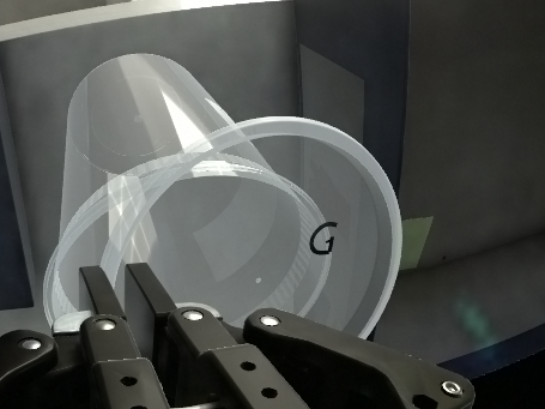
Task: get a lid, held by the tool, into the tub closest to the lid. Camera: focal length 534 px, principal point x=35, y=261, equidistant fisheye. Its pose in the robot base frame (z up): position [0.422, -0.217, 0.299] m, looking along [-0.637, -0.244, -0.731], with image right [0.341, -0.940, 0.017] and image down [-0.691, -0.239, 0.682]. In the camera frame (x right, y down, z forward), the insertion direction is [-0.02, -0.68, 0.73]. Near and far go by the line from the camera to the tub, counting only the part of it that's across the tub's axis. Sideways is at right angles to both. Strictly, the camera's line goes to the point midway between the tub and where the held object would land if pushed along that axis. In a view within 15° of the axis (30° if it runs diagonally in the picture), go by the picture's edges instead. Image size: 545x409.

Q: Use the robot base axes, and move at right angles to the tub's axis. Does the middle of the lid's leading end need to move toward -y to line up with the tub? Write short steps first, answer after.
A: Move to the right ≈ -24.5 mm, along [0.74, -0.67, 0.00]
Move further from the camera ≈ 13.8 mm, along [-0.67, -0.74, 0.00]
y: -24.5 × -0.67 + 13.8 × -0.74 = 6.2 mm
Answer: no

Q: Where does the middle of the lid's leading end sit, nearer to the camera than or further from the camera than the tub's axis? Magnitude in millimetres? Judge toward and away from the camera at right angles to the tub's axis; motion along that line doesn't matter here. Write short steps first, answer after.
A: Leading end at x=257, y=279, tub at x=193, y=293
Gap along the axis ≈ 16.7 mm
Pushed straight in, it lands at x=244, y=247
Its miss has a component of 24.4 px nearer to the camera
Scale that way ≈ 1.77 px/mm
Offset = 24.4 / 1.77 = 13.8 mm
Answer: nearer, 13.8 mm

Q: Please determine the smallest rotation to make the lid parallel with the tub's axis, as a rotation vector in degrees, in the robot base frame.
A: [3, -15, 0]

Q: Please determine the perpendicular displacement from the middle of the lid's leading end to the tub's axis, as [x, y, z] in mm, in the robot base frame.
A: [-27.4, 6.3, 0.0]

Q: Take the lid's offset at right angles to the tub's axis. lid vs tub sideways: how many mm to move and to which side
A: 24.5 mm, left

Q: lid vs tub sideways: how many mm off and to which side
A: 24.5 mm, right

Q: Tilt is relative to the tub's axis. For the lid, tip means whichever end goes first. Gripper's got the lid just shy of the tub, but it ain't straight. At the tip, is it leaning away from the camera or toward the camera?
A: Away

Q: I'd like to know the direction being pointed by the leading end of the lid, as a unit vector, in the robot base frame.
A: [-0.26, -0.06, -0.96]
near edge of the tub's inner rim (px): x=146, y=189
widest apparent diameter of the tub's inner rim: 279 px
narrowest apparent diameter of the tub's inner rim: 187 px
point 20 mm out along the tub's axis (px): x=204, y=332
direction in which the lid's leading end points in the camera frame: [-0.05, -0.46, 0.89]
